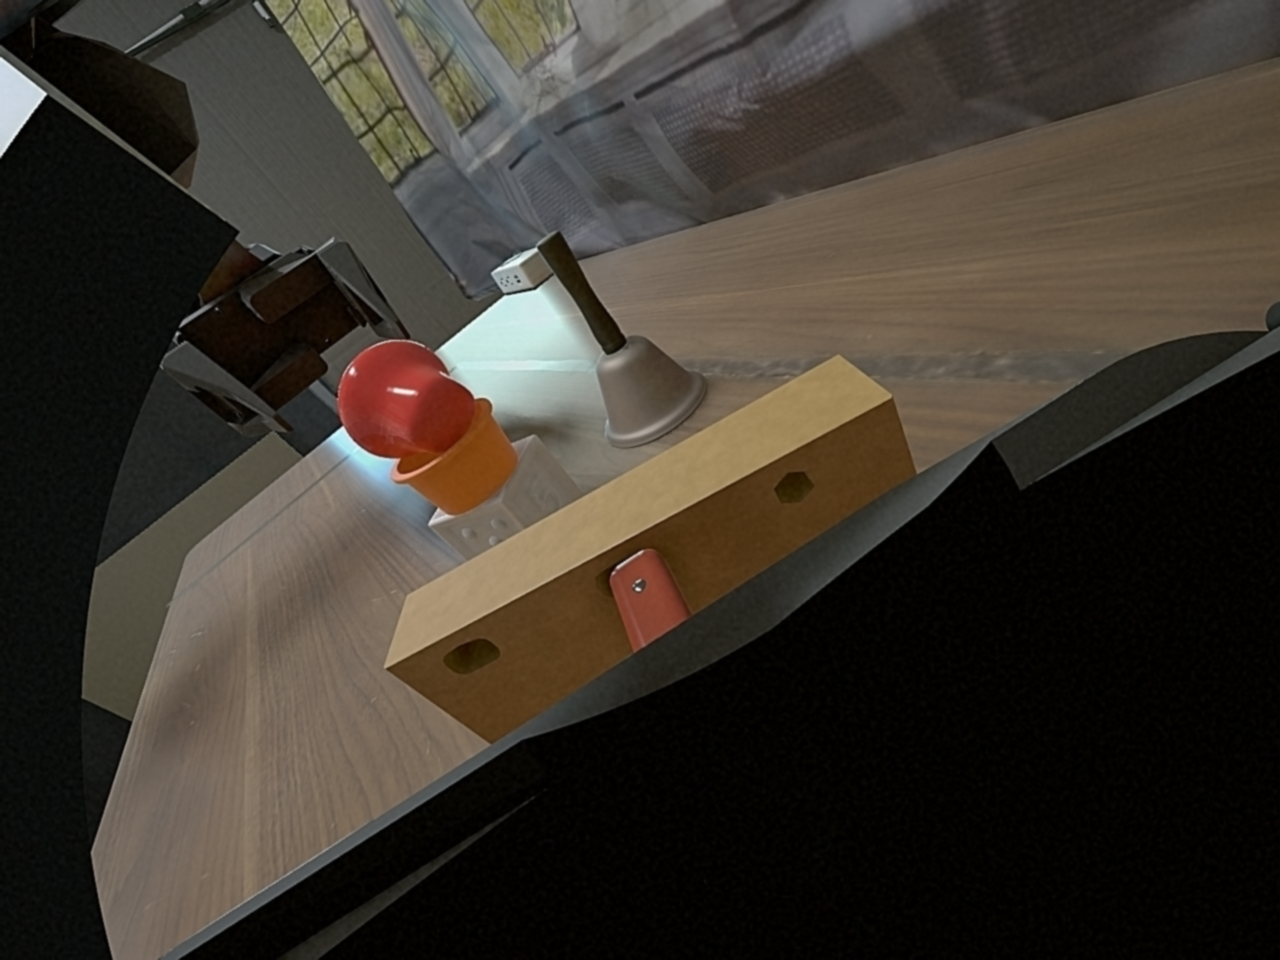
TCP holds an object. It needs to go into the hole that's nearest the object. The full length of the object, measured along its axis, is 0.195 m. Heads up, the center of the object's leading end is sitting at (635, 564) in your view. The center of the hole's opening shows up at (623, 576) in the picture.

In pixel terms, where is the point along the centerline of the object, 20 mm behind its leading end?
(655, 613)
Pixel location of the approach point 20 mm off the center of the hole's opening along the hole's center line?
(631, 626)
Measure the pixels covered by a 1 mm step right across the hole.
3.3
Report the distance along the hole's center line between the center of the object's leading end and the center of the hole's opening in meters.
0.004 m
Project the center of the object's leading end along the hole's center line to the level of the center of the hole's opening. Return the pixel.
(633, 556)
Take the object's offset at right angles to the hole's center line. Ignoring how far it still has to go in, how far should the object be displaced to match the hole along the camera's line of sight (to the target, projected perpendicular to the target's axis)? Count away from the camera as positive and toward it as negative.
+7 mm
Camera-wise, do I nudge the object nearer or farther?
farther
